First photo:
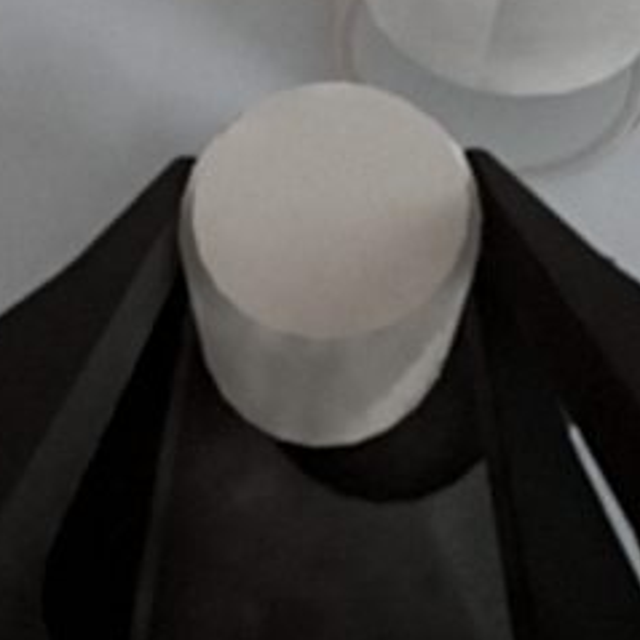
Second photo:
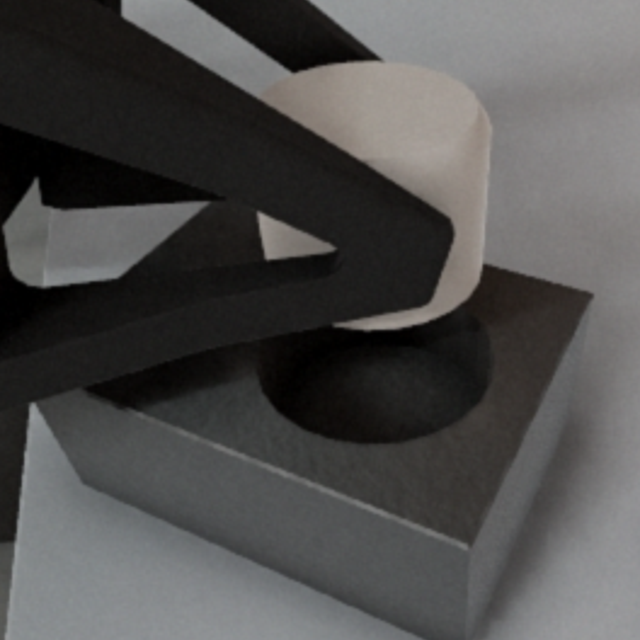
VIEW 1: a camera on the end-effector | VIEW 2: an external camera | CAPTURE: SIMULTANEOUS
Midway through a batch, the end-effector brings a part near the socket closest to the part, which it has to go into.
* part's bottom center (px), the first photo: [327, 302]
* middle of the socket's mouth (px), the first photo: [382, 344]
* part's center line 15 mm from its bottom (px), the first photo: [328, 253]
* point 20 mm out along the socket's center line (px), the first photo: [394, 288]
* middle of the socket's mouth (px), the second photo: [375, 354]
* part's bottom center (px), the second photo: [375, 262]
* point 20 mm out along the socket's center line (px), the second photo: [367, 267]
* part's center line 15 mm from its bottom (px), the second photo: [369, 187]
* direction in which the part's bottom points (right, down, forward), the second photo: [0.01, 0.72, 0.70]
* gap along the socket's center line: 14.0 mm
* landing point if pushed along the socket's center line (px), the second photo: [380, 320]
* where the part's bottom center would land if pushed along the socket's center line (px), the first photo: [324, 339]
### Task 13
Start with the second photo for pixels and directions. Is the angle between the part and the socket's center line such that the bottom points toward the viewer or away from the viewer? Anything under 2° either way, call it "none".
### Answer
none
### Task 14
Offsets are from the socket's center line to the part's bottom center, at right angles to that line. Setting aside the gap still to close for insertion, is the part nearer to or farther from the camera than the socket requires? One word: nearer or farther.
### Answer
farther
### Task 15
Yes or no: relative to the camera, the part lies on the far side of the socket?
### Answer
Yes
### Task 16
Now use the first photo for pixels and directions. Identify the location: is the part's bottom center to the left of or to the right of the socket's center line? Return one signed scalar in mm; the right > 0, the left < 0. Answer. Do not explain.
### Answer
-9.0
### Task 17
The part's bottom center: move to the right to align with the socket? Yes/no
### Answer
yes
